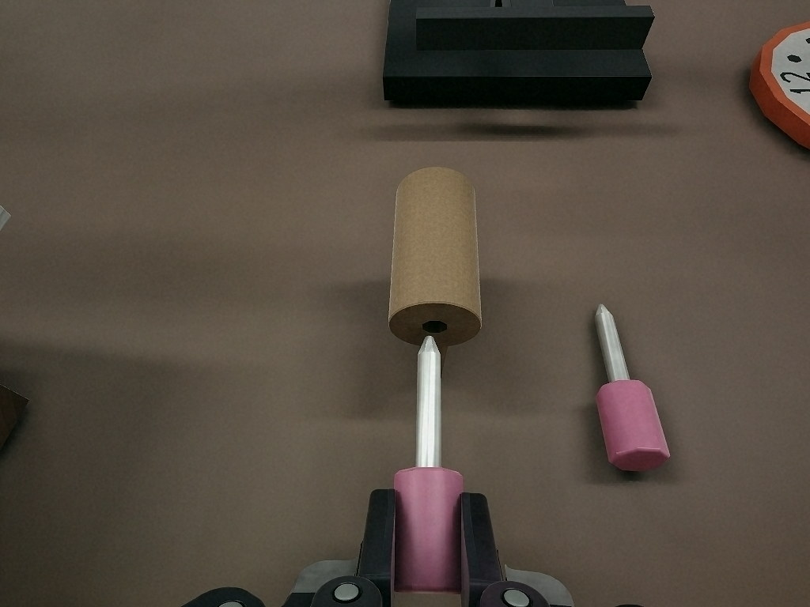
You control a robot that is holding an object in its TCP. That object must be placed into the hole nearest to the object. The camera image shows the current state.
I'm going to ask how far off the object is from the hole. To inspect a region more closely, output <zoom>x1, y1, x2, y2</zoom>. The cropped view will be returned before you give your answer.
<zoom>370, 260, 530, 420</zoom>
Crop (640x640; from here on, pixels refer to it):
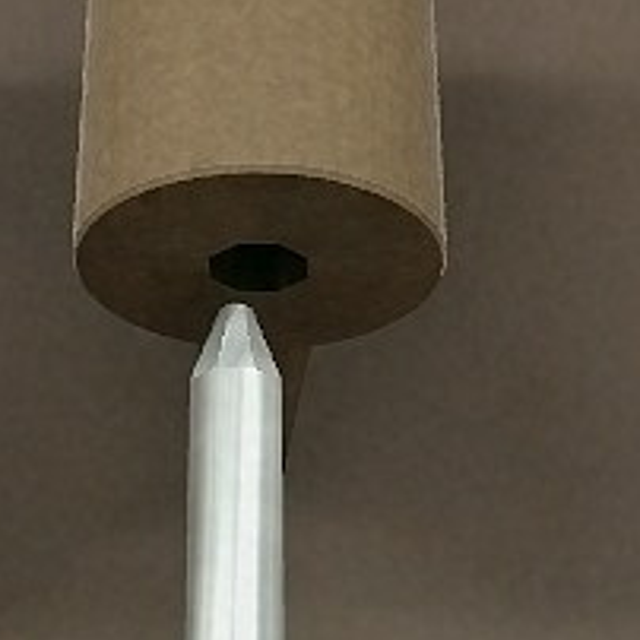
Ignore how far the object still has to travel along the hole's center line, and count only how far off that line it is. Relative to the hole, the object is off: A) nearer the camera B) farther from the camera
A
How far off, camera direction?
2.2 mm too close to the camera.
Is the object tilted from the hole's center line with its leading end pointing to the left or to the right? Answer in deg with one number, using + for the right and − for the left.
0
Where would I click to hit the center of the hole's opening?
(258,268)
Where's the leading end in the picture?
(236,308)
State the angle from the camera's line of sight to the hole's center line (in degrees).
61 degrees
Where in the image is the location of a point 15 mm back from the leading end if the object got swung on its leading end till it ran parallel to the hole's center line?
(233,485)
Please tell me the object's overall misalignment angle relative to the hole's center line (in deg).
1 degree
